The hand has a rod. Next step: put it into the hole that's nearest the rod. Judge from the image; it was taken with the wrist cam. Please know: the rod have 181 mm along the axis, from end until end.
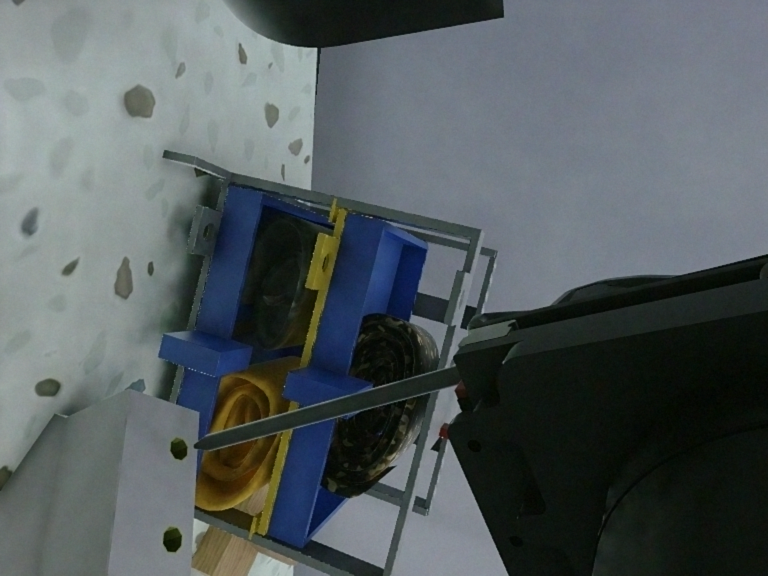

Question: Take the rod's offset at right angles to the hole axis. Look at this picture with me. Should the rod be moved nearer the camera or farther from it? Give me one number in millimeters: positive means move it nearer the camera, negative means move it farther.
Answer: -3.5 mm
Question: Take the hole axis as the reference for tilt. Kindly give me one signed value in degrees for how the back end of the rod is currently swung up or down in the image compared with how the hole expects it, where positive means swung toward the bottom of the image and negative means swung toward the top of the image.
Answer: +4°
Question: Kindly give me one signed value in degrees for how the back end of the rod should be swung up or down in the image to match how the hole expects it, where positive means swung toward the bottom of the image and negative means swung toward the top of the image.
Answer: -4°
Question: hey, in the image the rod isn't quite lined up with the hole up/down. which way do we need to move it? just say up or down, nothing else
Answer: up
